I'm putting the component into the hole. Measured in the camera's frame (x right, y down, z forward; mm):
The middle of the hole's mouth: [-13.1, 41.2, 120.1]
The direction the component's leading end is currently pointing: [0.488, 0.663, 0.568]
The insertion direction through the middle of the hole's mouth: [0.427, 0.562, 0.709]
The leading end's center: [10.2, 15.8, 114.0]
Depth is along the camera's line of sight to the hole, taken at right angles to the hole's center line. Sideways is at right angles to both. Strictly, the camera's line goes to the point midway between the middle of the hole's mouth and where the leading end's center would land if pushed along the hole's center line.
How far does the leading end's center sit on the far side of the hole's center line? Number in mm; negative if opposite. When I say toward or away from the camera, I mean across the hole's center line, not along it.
-8.9
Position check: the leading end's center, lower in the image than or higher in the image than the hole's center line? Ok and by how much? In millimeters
32.8 mm higher
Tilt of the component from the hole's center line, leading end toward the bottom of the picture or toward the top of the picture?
Down
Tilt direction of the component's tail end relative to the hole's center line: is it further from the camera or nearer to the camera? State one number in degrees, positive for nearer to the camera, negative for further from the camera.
-9.9
